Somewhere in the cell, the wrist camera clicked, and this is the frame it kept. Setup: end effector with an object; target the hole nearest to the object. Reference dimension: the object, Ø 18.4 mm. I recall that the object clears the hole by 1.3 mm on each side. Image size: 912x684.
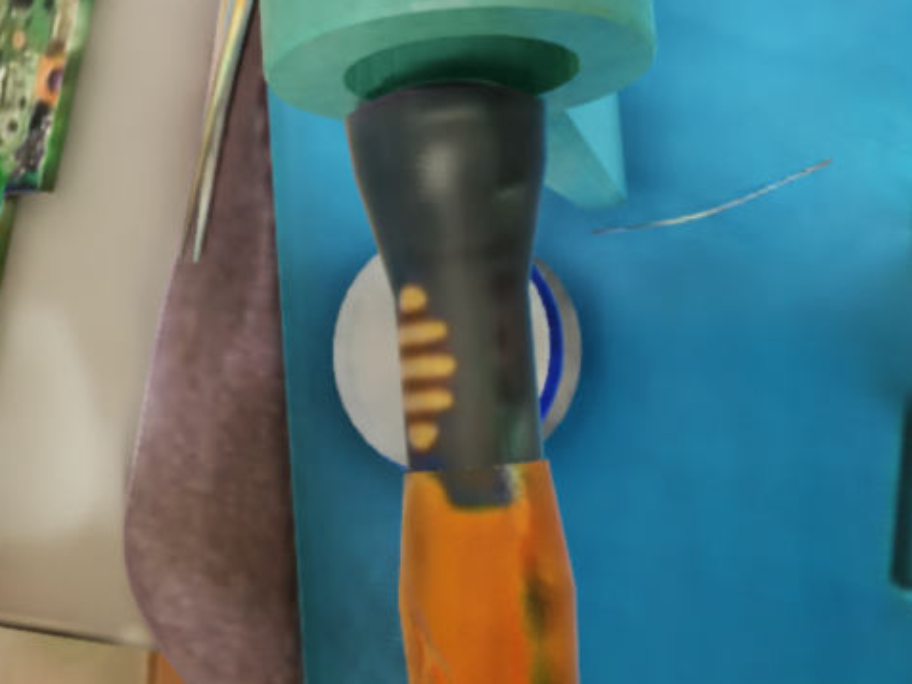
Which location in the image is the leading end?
(444, 94)
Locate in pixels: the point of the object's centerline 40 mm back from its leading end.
(482, 540)
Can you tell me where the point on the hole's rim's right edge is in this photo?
(581, 67)
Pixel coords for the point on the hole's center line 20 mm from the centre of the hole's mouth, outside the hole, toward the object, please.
(479, 299)
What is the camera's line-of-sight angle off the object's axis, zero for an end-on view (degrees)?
75.2°
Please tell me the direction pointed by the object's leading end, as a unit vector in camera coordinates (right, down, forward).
[-0.09, -0.99, 0.09]
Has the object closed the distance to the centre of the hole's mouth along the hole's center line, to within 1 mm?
yes
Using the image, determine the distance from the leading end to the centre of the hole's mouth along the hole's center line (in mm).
0.7 mm
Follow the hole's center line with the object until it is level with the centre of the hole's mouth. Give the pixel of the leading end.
(444, 87)
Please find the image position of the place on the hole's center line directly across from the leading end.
(463, 82)
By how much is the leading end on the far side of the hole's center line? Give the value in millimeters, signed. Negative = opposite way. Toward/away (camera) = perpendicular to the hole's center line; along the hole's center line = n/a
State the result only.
3.2
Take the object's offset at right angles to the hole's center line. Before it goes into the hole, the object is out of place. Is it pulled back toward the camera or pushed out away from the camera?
Pushed out
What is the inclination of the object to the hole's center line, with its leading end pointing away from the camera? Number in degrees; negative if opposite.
-1.7
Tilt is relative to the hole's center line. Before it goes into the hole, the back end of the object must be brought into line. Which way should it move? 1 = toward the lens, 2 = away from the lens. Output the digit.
1
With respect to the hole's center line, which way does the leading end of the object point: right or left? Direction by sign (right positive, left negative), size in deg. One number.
-0.6
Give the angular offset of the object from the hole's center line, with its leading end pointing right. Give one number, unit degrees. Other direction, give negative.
-0.6
